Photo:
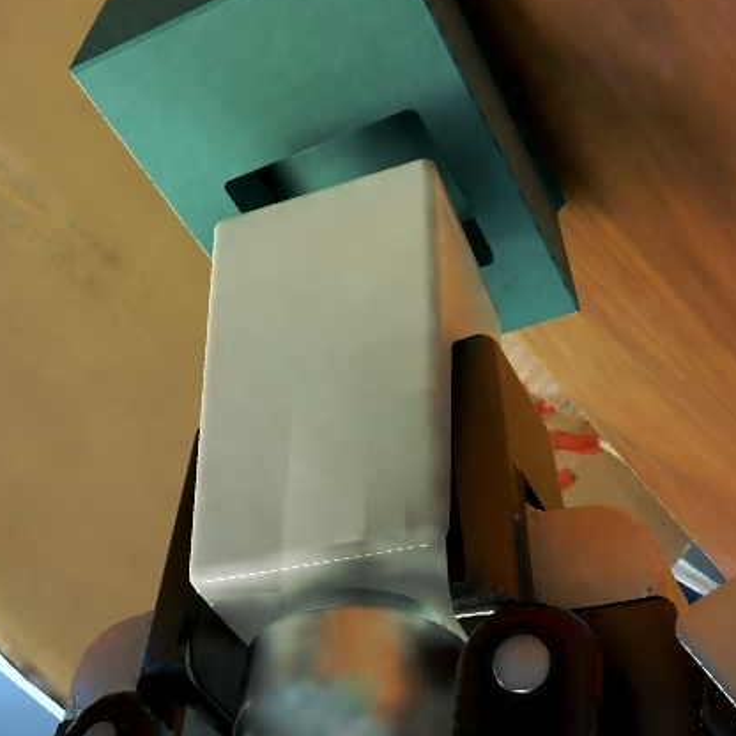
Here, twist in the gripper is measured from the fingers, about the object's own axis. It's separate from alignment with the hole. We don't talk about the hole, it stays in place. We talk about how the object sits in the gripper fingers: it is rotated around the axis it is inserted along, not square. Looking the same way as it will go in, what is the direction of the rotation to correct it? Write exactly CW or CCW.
CCW
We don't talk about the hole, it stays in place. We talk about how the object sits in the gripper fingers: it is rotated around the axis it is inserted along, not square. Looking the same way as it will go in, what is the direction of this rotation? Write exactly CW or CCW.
CW
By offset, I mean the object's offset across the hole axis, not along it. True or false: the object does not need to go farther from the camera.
False
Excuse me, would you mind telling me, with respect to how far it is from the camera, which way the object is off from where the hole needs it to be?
Too near the camera
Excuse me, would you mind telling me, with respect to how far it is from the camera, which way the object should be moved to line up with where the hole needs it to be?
Farther from the camera
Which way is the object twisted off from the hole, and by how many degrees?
Clockwise, 5°
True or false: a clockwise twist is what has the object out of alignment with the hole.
True
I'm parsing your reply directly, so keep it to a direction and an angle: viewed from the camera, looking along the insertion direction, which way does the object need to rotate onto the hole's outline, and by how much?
counterclockwise 5°
